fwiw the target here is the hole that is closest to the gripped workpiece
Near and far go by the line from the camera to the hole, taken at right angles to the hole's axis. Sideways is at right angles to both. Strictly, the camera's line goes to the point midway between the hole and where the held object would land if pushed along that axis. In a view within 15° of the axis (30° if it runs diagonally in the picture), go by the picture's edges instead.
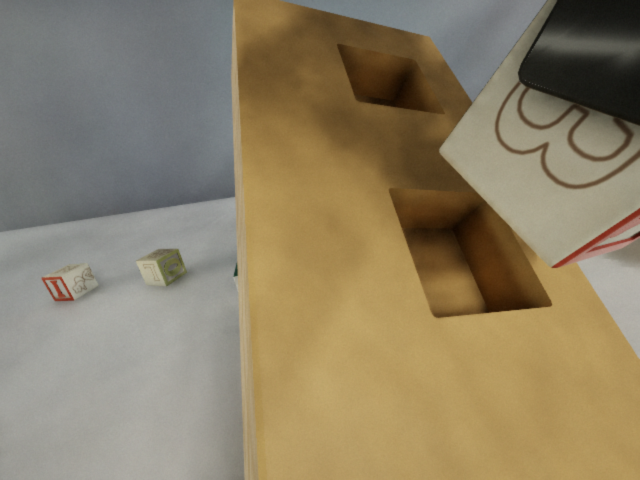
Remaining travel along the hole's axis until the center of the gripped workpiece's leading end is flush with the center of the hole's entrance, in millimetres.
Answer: 15.5 mm
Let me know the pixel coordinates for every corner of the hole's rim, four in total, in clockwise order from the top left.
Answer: [387, 187], [490, 193], [554, 306], [433, 318]
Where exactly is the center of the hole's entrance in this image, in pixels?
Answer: [467, 244]
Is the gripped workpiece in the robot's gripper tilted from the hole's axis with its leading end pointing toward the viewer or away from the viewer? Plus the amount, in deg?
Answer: Toward, 10 degrees
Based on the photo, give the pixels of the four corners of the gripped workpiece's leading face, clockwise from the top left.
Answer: [434, 150], [512, 158], [618, 250], [550, 272]
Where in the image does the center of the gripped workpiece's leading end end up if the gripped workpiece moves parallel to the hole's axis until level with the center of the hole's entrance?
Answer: [474, 240]
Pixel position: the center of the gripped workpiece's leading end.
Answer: [526, 200]
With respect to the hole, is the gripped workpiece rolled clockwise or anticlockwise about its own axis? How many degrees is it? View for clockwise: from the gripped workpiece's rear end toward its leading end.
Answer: Anticlockwise, 12 degrees
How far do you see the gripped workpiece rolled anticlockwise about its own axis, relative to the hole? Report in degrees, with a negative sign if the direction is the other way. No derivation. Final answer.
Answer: 12
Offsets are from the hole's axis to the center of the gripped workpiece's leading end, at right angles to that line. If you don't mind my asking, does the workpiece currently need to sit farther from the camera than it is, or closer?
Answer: closer
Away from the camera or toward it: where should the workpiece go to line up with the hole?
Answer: Toward it
